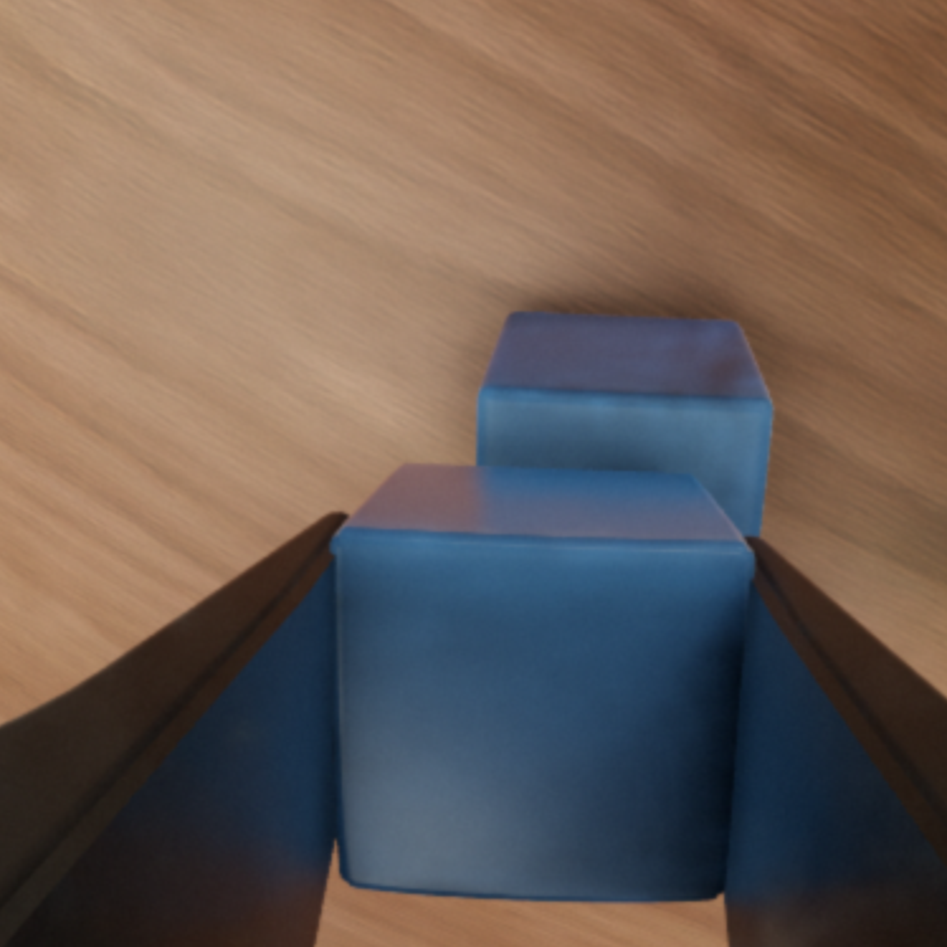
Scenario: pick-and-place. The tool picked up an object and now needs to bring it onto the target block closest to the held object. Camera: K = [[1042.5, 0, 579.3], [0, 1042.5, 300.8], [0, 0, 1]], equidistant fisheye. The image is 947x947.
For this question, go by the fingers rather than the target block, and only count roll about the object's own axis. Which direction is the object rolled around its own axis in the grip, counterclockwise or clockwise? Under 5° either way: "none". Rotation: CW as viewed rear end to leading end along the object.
none

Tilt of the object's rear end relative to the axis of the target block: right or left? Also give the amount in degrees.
2° right

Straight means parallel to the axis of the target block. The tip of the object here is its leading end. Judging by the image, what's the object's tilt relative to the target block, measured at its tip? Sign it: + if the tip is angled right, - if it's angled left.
-2°

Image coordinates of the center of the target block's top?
[610, 663]

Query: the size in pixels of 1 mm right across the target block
9.5

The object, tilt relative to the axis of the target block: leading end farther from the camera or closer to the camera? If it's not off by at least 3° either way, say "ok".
Farther

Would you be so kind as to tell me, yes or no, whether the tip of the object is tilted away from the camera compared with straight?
Yes

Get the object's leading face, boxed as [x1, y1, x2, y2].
[393, 460, 700, 748]

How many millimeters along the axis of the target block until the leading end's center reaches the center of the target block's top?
6.4 mm

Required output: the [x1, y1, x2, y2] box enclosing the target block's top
[474, 388, 778, 864]

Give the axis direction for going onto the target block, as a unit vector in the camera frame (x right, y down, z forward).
[0.03, -0.25, 0.97]

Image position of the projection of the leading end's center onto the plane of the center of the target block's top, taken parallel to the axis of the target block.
[546, 579]

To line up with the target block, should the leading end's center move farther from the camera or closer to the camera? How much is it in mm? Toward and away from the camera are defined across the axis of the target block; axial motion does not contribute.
9.8 mm farther

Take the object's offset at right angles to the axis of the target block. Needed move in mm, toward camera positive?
-9.8 mm

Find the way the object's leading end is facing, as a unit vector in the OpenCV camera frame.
[-0.02, 0.00, 1.00]

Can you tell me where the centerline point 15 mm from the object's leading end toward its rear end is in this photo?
[539, 666]
